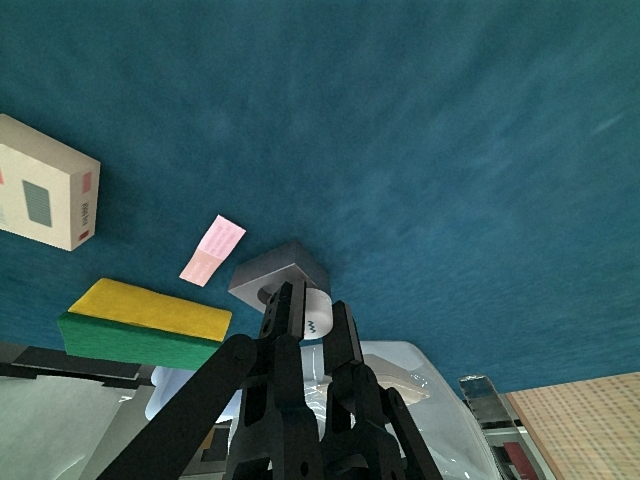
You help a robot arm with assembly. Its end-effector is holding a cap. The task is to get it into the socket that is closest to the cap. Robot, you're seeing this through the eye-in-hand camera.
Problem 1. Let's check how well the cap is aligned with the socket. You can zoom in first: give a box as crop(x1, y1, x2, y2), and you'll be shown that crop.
crop(200, 230, 380, 410)
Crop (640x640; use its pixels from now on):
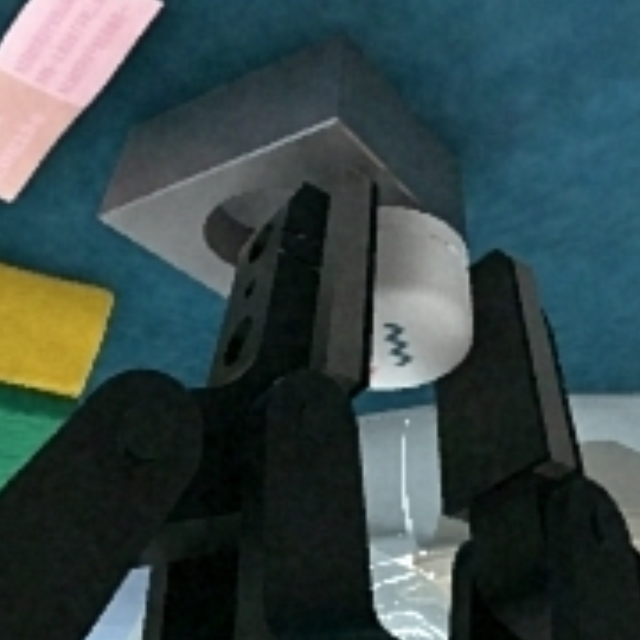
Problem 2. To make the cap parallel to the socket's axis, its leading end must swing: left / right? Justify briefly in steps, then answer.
Leading end at (386, 262)
10 mm back along its center line: (384, 310)
If it were straight, that would be at (385, 314)
The difference has a component of 2.2 px left
At about 5.69 px/mm, that's 2.2 / 5.69 = 0.4 mm
Its back end leans asin(0.4 / 10) = 2° that way, so its leading end points right
Final answer: Left
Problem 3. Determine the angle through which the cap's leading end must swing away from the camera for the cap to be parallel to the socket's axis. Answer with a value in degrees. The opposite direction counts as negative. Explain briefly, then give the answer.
If it were straight, the cap would be seen about 60° from end-on
It's seen about 53° from end-on
Its back end leans 60 - 53 = 7° toward the camera, so its leading end points away from the camera
Final answer: -7
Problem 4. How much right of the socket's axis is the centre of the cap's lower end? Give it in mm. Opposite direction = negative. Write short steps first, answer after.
Leading end at (386, 262), socket at (289, 237)
Gap along the axis ≈ 5.6 mm
Pushed straight in, it lands at (386, 235)
Its miss has a component of 96.6 px right
Scale that way ≈ 5.21 px/mm
Offset = 96.6 / 5.21 = 18.5 mm
Final answer: +18.5
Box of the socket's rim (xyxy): [203, 187, 373, 279]
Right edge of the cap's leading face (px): (466, 267)
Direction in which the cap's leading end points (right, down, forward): [-0.01, -0.56, 0.83]
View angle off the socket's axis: 59 degrees
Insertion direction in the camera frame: [-0.04, -0.66, 0.75]
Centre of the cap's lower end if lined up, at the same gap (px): (286, 264)
